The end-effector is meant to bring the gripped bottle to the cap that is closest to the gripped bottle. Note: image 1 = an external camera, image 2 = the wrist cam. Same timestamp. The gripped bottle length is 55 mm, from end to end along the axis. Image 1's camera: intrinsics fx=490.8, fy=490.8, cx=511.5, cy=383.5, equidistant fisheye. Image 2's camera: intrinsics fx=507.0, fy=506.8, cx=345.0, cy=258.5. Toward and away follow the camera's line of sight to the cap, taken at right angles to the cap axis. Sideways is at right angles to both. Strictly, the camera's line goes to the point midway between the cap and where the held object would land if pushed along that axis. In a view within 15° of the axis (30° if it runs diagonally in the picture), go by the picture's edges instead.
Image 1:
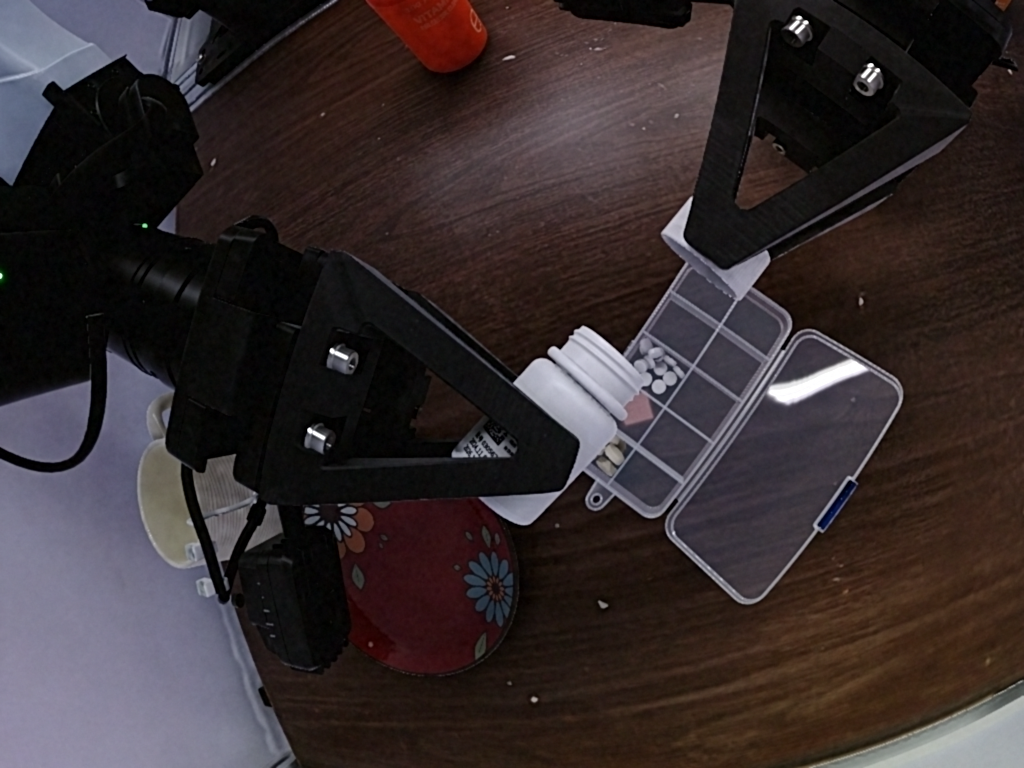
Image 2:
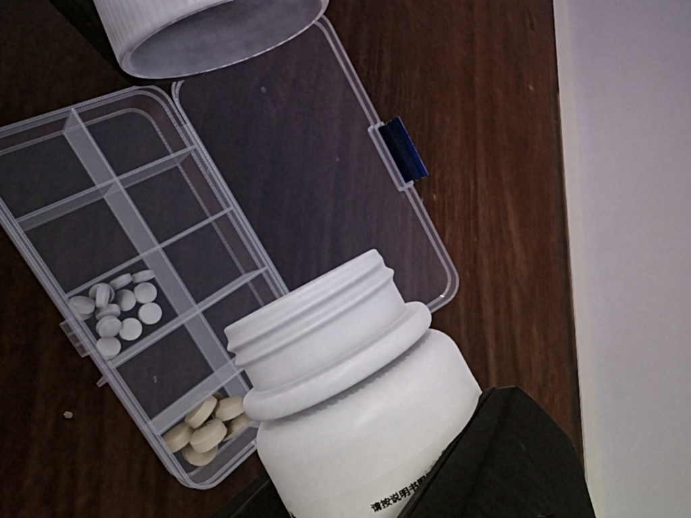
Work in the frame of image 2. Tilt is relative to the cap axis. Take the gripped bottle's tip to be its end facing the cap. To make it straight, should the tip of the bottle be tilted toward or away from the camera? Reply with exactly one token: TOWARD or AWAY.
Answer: TOWARD
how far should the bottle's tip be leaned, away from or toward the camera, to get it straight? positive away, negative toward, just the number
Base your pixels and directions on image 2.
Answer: -11°
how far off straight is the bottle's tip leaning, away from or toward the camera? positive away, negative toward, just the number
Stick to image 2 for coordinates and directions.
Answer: +11°
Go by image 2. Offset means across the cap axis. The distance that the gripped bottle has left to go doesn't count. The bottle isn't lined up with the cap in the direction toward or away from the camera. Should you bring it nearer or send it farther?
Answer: Farther
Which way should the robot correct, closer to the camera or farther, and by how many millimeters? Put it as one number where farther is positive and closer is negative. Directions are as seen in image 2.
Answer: +2 mm
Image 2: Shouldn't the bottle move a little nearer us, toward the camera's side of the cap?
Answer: No
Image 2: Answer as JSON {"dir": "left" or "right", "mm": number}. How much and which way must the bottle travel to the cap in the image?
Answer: {"dir": "right", "mm": 3}
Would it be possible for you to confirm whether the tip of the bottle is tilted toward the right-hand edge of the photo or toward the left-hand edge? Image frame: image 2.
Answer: It is tilted toward the left-hand edge.
